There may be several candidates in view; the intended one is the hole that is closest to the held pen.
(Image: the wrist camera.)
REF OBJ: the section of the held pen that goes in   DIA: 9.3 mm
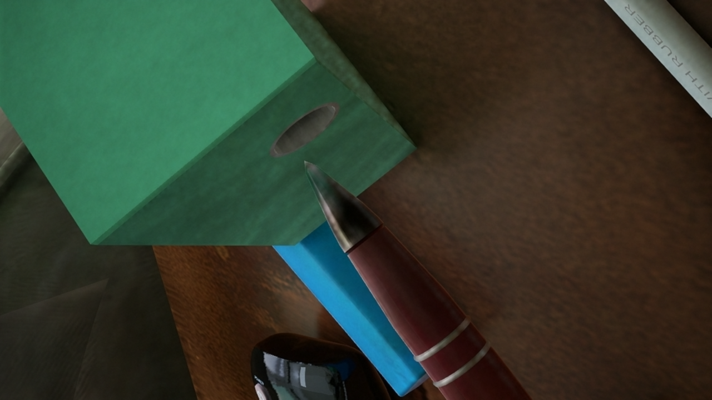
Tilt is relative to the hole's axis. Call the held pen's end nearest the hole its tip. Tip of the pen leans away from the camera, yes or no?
No
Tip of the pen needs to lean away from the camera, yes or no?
Yes
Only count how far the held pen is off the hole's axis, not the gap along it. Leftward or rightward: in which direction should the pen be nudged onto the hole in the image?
Rightward
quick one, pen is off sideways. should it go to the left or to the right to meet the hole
to the right
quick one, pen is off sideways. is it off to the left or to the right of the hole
to the left
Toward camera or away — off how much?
4.6 mm away from the camera.
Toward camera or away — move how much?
4.6 mm toward the camera.
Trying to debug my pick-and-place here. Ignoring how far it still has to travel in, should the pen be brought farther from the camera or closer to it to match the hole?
Closer
